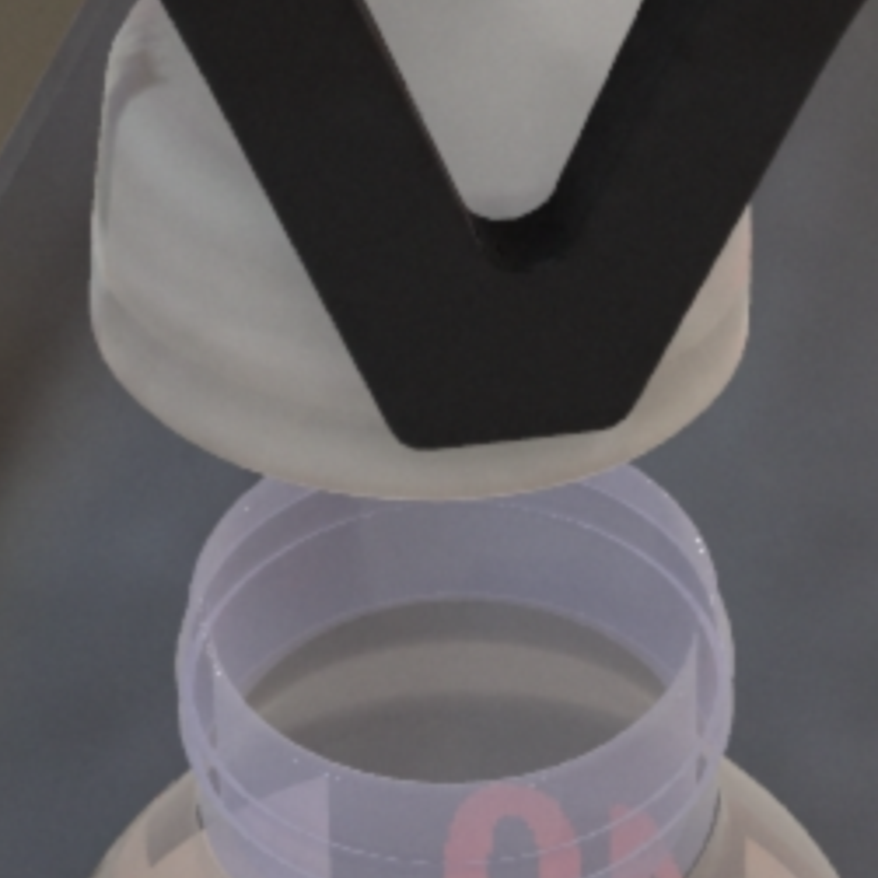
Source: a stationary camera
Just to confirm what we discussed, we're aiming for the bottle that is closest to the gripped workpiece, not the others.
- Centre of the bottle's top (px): [453, 599]
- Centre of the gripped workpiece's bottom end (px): [419, 322]
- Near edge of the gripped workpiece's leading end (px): [427, 512]
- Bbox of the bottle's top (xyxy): [185, 412, 720, 794]
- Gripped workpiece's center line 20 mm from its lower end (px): [427, 54]
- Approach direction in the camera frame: [-0.01, 0.69, 0.72]
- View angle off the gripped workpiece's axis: 56°
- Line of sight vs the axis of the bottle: 44°
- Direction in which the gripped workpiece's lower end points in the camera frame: [-0.05, 0.81, 0.59]
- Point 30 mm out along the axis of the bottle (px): [444, 264]
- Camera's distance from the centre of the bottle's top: 50.4 cm
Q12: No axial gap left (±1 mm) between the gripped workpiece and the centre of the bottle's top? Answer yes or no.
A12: No
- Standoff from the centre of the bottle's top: 22 mm
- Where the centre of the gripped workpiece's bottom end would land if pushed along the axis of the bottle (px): [426, 568]
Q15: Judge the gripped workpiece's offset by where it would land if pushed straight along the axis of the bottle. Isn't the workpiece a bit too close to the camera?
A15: No
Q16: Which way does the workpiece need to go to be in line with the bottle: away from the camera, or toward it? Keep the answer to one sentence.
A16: It needs to go toward the camera.
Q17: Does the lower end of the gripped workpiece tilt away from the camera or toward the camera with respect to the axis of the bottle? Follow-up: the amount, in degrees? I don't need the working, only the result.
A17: Toward, 10°
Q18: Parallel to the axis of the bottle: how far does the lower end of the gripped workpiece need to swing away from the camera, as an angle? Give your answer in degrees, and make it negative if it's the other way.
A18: +10
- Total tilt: 10°
